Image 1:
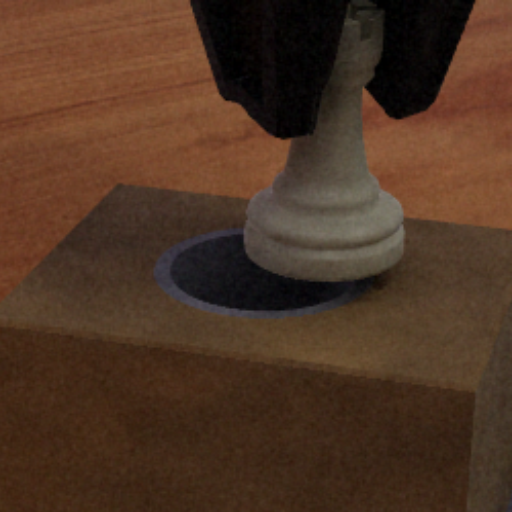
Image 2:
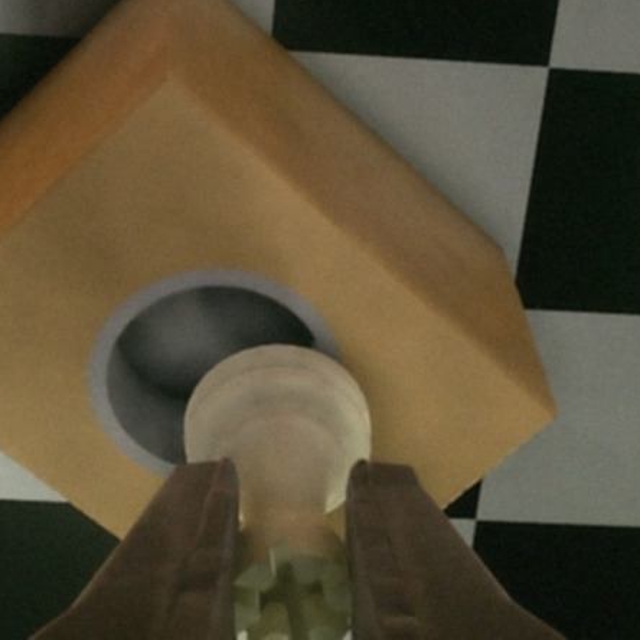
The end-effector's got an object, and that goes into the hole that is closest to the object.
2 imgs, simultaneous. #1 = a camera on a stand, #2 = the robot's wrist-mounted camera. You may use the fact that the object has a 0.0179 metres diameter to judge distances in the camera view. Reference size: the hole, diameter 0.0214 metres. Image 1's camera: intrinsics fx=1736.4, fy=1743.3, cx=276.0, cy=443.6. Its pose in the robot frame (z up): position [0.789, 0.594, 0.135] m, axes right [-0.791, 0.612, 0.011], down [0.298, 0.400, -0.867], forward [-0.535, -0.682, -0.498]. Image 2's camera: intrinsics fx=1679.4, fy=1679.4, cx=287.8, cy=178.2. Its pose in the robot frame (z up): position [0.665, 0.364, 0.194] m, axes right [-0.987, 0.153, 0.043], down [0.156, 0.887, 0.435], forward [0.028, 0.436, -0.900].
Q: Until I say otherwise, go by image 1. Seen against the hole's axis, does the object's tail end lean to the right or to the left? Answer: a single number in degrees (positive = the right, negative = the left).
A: 0
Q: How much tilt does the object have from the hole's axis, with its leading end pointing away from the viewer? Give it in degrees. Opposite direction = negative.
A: 0
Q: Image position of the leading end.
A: [323, 250]
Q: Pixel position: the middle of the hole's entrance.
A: [264, 270]
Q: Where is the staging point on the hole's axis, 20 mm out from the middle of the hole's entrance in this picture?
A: [265, 98]
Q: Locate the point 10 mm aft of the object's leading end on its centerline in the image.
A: [326, 165]
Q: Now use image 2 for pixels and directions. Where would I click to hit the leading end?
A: [276, 421]
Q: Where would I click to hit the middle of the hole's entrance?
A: [215, 380]
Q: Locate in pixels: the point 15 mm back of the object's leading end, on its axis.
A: [284, 516]
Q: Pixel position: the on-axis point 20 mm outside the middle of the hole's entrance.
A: [217, 505]
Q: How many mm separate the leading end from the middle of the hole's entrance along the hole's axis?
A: 2.5 mm
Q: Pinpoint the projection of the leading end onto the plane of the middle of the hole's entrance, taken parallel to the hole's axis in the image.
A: [275, 407]
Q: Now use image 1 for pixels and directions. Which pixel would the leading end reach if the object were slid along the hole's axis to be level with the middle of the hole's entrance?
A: [323, 270]
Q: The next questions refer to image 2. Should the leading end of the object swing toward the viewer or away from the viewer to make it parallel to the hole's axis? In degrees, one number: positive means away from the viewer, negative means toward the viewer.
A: 0
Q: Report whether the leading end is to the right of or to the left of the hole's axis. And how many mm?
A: 5.8 mm right
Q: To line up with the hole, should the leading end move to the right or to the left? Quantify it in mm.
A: 5.8 mm left
